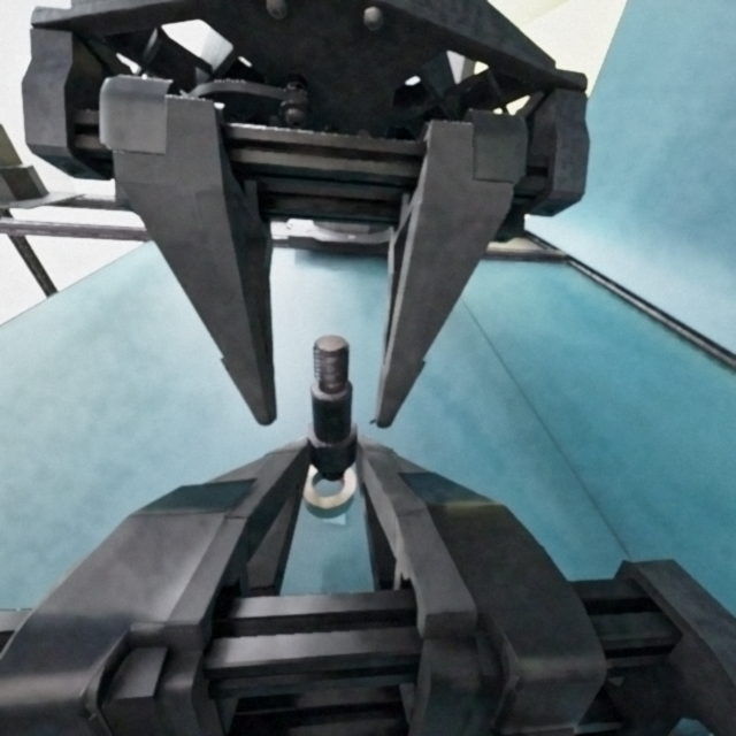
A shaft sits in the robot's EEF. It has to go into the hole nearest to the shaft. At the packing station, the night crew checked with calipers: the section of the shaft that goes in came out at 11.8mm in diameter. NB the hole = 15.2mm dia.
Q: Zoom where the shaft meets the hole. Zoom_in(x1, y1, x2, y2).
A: zoom_in(260, 380, 390, 510)
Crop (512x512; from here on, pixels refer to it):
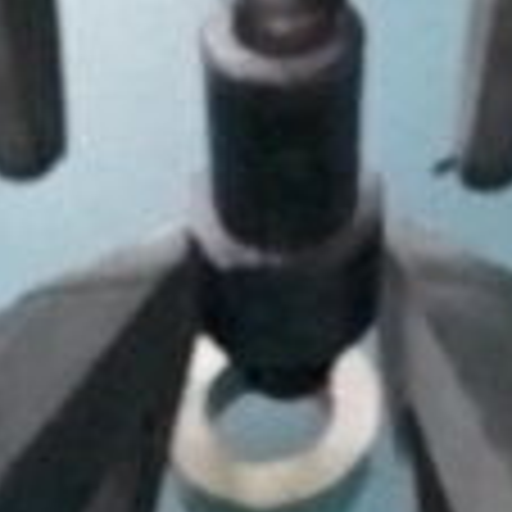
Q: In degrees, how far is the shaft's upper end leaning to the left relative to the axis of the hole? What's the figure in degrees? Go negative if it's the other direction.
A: 0
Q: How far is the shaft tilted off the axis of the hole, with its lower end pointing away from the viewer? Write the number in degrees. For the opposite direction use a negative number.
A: -4
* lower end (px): (286, 363)
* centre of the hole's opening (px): (270, 401)
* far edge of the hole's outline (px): (270, 343)
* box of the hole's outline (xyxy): [203, 343, 335, 464]
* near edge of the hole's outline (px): (271, 465)
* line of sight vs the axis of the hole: 31°
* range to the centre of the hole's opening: 14.9 cm
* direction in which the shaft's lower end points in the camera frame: [-0.06, 0.82, 0.57]
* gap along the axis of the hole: 0.007 m
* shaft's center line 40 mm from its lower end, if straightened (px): (284, 117)
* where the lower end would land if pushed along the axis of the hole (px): (286, 399)
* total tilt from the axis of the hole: 4°
